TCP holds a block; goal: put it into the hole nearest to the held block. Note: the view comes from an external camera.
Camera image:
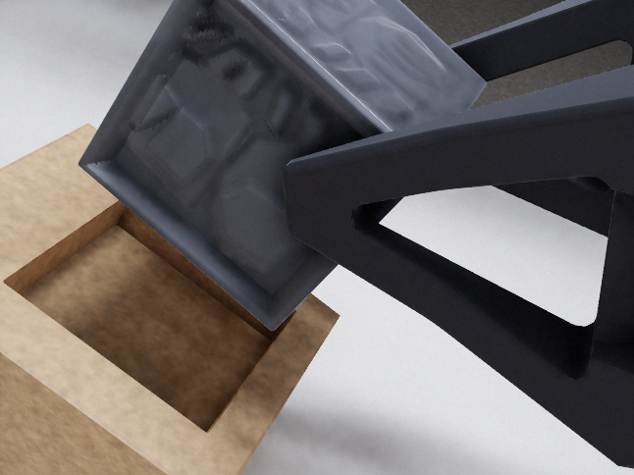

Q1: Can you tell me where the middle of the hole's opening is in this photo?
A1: [168, 298]

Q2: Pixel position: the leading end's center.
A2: [233, 198]

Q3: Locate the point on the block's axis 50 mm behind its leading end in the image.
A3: [354, 43]

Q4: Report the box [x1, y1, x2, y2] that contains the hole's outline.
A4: [1, 188, 297, 433]

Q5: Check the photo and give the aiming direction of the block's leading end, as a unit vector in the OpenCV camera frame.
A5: [-0.59, 0.57, 0.57]

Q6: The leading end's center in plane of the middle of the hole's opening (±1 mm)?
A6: no

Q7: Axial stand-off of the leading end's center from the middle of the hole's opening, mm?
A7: 35 mm

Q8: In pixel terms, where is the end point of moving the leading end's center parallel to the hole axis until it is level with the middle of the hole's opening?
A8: [172, 292]

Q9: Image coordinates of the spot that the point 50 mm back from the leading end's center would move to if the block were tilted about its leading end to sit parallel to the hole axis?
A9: [344, 27]

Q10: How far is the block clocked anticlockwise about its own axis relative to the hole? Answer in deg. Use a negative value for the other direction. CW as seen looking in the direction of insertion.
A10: 0

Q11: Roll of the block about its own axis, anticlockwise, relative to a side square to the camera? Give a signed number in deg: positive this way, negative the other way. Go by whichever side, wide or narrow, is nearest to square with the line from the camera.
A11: -6

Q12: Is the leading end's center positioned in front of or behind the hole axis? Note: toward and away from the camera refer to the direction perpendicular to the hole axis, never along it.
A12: behind

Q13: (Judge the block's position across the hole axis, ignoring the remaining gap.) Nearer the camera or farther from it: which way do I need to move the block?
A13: Nearer the camera.

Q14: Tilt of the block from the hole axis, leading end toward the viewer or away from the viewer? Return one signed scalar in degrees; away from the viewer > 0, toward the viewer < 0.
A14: 4

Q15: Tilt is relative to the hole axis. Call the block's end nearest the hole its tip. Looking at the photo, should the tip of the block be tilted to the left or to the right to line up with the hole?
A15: To the right.

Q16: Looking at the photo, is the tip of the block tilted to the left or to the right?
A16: To the left.
